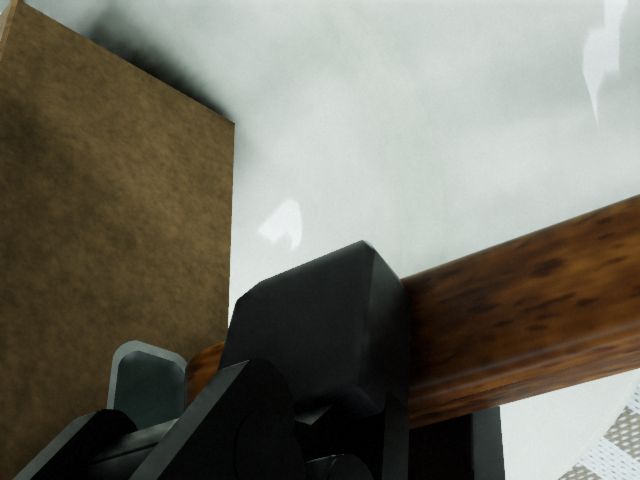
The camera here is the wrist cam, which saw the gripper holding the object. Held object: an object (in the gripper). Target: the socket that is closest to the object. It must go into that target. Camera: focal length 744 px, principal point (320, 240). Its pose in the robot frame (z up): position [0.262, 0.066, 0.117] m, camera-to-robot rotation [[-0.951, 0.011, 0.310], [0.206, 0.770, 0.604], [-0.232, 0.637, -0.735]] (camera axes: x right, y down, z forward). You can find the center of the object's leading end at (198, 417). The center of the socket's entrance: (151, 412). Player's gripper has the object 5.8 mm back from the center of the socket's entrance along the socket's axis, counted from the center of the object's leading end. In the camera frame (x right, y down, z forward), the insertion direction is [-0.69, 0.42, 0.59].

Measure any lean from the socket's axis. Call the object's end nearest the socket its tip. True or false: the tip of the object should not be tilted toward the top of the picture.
True
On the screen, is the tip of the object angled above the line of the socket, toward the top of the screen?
Yes
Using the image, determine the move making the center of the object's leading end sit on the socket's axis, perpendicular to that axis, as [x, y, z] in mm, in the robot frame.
[2.0, -3.2, -0.2]
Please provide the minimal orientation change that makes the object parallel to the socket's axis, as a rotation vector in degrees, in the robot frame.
[-1, 2, 10]
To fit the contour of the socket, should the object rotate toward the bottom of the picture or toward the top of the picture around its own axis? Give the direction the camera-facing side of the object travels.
up
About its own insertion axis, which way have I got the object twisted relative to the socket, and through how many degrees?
Counterclockwise, through 4 degrees.
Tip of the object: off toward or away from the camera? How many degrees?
Toward, 8°
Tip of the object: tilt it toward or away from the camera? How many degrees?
Away, 8°
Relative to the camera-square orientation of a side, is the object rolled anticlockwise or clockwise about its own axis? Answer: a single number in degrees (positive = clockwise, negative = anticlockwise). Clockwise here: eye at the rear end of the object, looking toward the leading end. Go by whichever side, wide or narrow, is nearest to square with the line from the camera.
23
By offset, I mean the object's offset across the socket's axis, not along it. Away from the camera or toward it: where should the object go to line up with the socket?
Toward it
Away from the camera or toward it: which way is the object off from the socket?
away
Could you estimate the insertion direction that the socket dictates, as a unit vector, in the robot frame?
[0.84, 0.54, 0.00]
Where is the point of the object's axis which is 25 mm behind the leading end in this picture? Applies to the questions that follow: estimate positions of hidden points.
(362, 367)
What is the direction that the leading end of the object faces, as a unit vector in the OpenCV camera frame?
[-0.81, 0.34, 0.49]
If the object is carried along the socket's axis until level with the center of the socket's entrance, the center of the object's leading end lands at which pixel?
(172, 429)
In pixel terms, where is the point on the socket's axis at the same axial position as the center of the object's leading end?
(177, 399)
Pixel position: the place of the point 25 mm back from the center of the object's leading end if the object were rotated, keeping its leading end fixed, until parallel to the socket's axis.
(336, 351)
